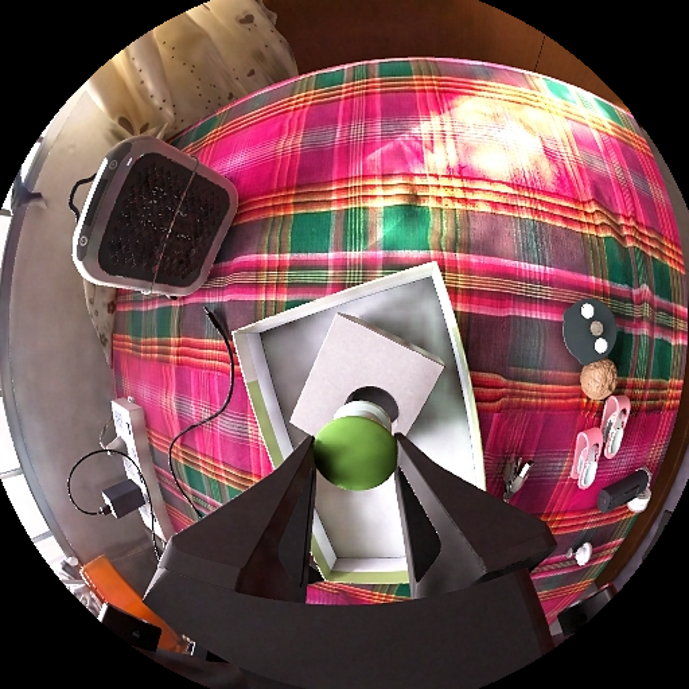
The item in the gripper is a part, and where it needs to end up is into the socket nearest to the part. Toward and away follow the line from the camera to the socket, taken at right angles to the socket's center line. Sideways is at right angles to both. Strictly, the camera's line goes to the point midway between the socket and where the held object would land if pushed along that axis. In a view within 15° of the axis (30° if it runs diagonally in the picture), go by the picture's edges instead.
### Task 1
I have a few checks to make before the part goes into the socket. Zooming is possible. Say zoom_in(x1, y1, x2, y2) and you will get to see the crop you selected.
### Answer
zoom_in(310, 340, 450, 480)
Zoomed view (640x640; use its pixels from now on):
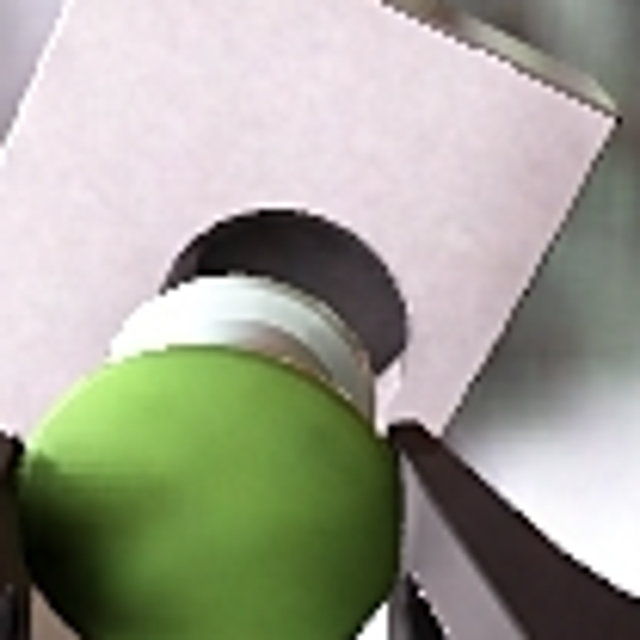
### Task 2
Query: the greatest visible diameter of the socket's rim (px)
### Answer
258 px
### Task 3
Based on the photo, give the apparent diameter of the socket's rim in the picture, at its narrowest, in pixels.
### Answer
240 px
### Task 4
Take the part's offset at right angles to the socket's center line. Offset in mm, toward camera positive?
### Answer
-2.3 mm
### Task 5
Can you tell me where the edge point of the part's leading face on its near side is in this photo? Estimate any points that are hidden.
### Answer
[306, 290]
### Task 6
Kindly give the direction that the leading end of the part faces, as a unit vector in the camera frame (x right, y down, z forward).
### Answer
[0.15, -0.07, 0.99]
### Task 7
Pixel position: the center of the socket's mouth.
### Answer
[279, 335]
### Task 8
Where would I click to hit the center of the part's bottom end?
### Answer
[238, 403]
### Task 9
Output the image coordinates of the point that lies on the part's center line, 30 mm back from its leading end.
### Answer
[206, 531]
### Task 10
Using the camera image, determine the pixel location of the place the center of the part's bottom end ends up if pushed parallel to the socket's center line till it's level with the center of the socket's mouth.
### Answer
[271, 349]
